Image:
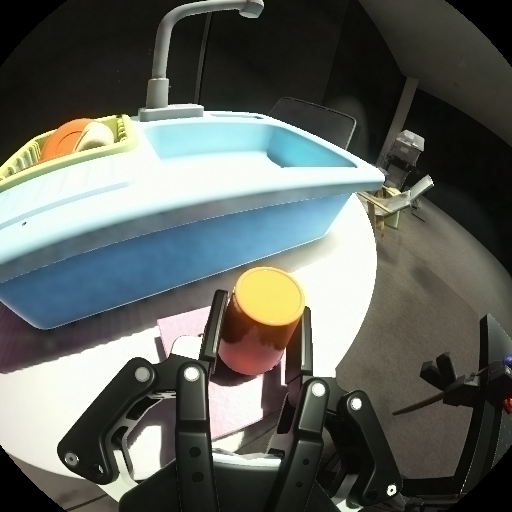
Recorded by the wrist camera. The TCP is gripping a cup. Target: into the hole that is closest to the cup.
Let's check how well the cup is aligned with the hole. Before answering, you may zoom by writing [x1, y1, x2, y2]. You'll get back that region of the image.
[180, 240, 340, 400]
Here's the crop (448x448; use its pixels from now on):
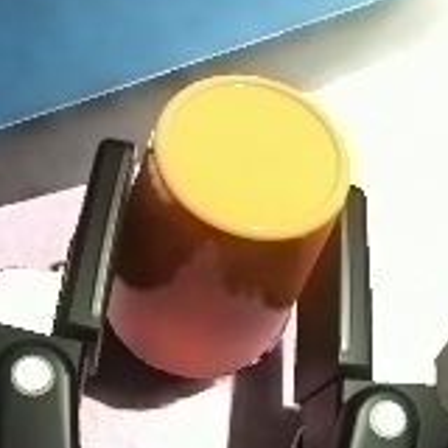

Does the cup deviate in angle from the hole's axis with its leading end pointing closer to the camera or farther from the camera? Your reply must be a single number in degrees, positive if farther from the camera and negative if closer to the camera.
-1

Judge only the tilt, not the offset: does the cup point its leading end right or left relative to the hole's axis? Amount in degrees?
1 deg left

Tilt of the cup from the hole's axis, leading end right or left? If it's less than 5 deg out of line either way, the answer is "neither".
neither

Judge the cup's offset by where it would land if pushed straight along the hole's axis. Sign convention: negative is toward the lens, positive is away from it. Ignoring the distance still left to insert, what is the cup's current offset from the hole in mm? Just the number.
-2.4

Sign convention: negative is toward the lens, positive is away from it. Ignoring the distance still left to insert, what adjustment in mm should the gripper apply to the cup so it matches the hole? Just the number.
2.4
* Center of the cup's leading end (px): (195, 290)
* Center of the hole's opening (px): (196, 283)
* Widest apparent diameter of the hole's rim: 199 px
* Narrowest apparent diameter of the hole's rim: 177 px
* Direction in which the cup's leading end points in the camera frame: [-0.19, 0.72, 0.67]
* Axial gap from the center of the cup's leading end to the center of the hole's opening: 1.3 mm
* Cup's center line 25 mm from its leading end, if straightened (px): (215, 239)
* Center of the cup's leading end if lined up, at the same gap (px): (197, 281)
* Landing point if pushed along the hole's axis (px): (194, 292)
